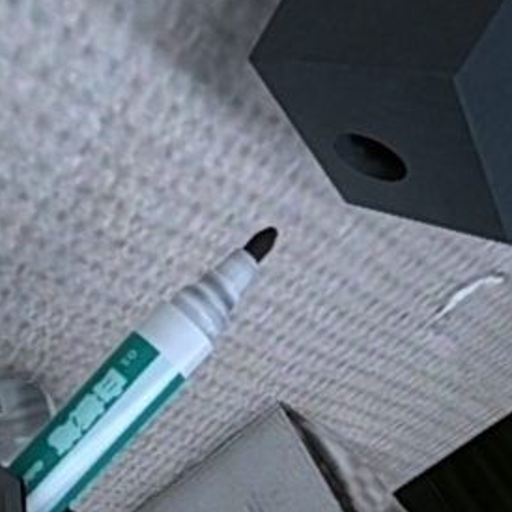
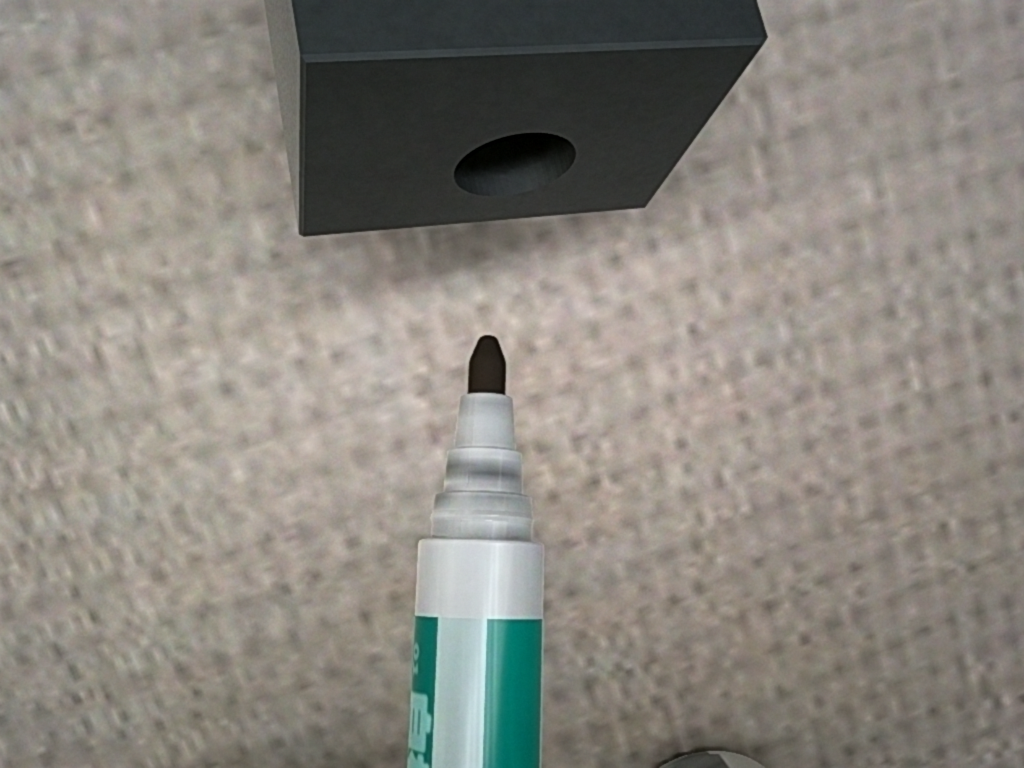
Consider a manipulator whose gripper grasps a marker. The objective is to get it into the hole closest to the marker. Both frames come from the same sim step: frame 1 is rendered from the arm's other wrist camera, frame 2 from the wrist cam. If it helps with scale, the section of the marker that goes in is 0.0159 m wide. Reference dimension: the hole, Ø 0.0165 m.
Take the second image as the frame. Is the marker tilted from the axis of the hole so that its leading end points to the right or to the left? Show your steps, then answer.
Leading end at (488, 336)
30 mm back along its center line: (480, 569)
If it were straight, that would be at (533, 564)
The difference has a component of 53.5 px to the left
At about 8.08 px/mm, that's 53.5 / 8.08 = 6.6 mm
Its rear end leans asin(6.6 / 30) = 13° that way, so its leading end points to the right
So: Right
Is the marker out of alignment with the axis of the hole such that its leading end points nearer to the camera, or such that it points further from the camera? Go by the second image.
Nearer
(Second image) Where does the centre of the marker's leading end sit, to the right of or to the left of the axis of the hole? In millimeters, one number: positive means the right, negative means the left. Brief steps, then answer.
Leading end at (488, 336), hole at (515, 166)
Gap along the axis ≈ 21.1 mm
Pushed straight in, it lands at (459, 191)
Its miss has a component of 59.2 px to the left
Scale that way ≈ 7.43 px/mm
Offset = 59.2 / 7.43 = 8.0 mm
So: -8.0
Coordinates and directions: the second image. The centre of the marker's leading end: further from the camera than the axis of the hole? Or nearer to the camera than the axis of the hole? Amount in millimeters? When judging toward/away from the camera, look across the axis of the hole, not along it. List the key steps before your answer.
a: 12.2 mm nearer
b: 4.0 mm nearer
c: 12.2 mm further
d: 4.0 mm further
The second image: leading end at (488, 336), hole at (515, 166)
The first image: leading end at (275, 229), hole at (368, 158)
Let g be the gap along the axis, d the offset away from the second image's camera, and s the offset to the right in the second image
s ≈ -8.0 mm
In the second image it looks 20.4 mm out along the axis: 0.89 g + 0.46 d + 0.02 s = 20.4
In the first image it looks -8.7 mm across the axis (right is positive): -0.62 d + 0.78 s = -8.7
Solving: g = 21.1 mm, d = 4.0 mm
So: d
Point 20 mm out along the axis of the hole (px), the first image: (313, 246)
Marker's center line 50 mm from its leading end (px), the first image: (113, 403)
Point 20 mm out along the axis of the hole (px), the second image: (545, 306)
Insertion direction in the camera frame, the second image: [-0.19, -0.95, 0.26]
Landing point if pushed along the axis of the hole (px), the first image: (332, 135)
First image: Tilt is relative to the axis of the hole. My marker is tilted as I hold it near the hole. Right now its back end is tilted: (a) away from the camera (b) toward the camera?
b
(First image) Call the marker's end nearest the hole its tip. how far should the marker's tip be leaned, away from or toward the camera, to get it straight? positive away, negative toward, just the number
-6°
